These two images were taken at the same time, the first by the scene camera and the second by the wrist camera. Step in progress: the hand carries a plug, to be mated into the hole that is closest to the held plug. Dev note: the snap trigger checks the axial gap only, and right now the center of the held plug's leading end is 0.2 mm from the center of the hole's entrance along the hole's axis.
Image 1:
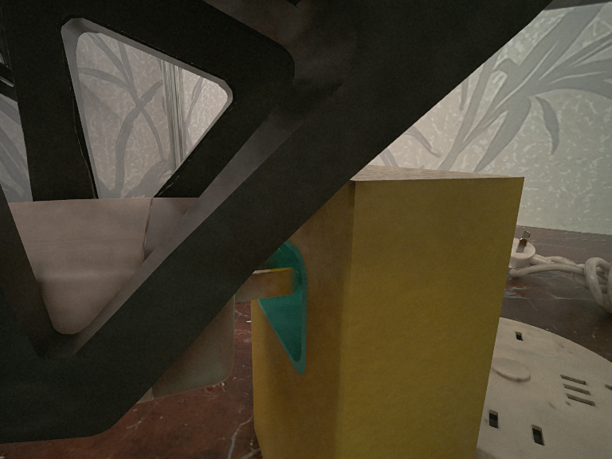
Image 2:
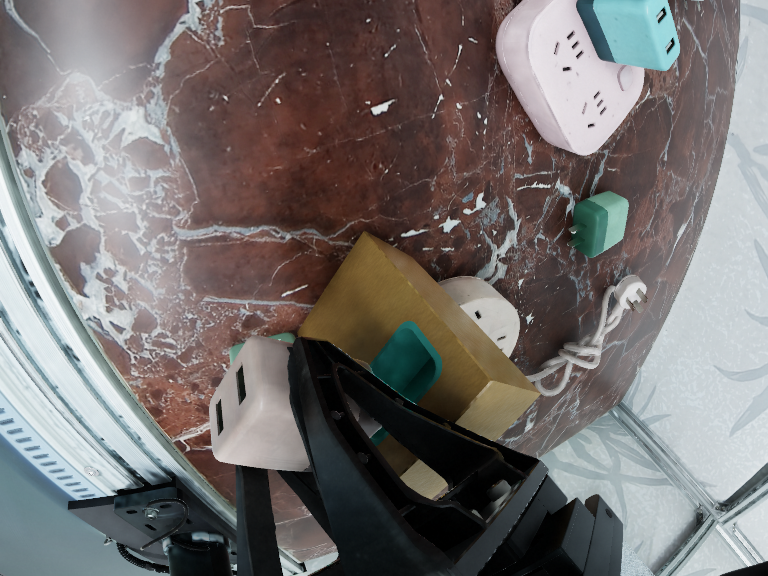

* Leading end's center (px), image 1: (288,267)
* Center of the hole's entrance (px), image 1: (274,282)
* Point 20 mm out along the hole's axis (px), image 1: (200,293)
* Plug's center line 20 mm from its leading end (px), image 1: (201,276)
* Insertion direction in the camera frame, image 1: [0.92, -0.08, 0.37]
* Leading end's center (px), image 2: (380,422)
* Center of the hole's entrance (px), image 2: (389,384)
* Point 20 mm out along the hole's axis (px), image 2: (349,374)
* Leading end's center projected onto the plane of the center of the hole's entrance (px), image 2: (380,422)
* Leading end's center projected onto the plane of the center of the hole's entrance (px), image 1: (289,267)
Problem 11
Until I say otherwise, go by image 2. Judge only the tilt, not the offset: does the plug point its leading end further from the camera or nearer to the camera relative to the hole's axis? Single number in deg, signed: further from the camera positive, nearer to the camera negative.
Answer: 1
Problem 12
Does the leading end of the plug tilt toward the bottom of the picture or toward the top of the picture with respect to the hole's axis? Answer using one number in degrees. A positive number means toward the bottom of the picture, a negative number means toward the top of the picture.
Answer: -1
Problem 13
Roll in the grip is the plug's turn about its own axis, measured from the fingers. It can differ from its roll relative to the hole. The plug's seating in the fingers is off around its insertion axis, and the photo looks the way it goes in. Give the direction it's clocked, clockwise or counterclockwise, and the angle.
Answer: clockwise, 2°
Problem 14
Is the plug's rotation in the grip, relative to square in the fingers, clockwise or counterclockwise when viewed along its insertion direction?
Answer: Clockwise
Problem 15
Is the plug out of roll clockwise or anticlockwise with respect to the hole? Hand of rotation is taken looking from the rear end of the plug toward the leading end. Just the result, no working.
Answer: Clockwise
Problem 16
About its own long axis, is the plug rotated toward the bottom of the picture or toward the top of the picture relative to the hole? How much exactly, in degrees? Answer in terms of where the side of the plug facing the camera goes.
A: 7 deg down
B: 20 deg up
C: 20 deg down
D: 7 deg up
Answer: A
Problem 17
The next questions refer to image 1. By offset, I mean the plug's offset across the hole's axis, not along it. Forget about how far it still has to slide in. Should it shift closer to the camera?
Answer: No
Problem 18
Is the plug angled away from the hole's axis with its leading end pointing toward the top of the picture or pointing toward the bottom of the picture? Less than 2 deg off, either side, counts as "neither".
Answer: neither
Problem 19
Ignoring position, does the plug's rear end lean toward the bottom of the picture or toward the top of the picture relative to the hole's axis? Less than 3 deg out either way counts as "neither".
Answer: neither
